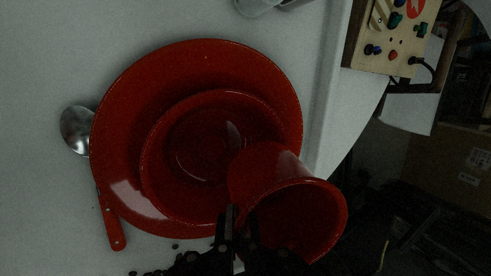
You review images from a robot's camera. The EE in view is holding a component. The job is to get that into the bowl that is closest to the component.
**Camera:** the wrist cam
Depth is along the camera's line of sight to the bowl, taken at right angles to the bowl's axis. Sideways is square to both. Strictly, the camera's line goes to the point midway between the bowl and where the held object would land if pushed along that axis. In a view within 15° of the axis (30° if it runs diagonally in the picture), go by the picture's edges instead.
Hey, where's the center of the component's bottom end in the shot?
[262, 173]
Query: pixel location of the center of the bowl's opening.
[223, 165]
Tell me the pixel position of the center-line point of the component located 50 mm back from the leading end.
[278, 203]
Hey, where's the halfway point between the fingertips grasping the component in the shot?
[238, 211]
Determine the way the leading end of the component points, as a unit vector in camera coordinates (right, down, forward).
[-0.21, -0.37, 0.90]
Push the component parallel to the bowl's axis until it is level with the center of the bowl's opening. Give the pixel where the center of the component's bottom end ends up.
[254, 164]
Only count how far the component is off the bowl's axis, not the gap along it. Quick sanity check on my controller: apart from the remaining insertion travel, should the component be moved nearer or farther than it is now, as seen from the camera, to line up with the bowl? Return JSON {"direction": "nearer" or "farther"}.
{"direction": "nearer"}
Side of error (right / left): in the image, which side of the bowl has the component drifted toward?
Right
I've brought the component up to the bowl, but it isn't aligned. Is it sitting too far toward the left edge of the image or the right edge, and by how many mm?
The right edge, 27.3 mm
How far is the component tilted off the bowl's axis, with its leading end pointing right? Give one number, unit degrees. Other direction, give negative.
9.2
